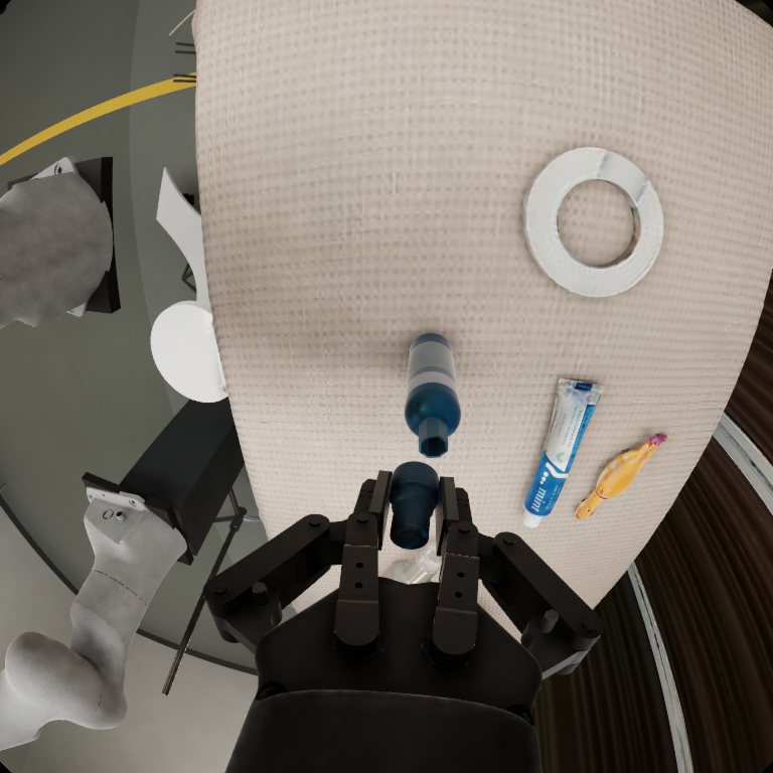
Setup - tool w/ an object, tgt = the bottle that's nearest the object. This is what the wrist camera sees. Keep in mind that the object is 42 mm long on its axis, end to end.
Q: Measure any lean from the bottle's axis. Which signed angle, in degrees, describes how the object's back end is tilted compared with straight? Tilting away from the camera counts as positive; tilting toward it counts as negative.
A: -3.2°

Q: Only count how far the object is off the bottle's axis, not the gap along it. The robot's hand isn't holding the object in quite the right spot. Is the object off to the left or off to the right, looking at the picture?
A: It's off to the left.

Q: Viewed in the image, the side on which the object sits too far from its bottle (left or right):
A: Left

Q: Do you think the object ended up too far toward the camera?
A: Yes
